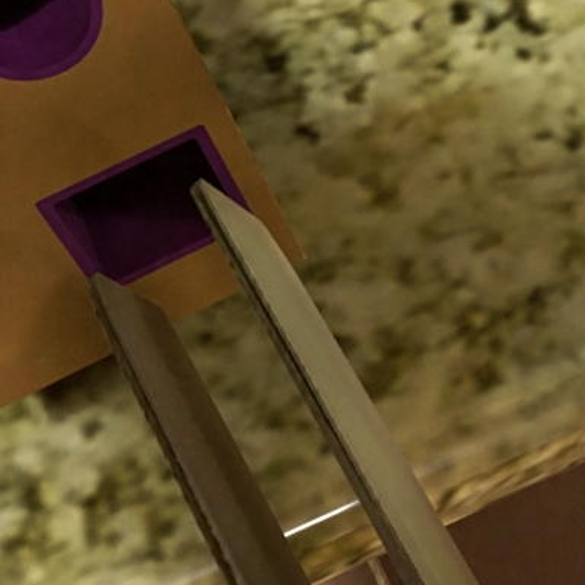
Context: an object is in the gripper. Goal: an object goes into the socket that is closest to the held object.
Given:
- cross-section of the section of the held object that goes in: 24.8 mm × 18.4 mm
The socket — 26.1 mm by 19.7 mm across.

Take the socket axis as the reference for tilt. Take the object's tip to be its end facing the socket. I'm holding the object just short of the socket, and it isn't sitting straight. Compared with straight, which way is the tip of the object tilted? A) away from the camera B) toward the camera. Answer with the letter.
B
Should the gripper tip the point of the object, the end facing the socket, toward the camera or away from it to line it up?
Away from it
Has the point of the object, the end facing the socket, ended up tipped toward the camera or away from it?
Toward the camera
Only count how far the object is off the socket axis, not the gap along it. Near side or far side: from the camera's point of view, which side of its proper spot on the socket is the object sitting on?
Near side
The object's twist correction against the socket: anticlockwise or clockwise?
The twist correction is clockwise.
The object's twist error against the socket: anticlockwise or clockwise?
The twist error is anticlockwise.
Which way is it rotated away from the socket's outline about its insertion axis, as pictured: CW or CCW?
CCW
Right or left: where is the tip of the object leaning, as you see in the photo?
left
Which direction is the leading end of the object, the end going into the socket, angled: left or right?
left
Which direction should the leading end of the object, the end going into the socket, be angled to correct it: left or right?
right
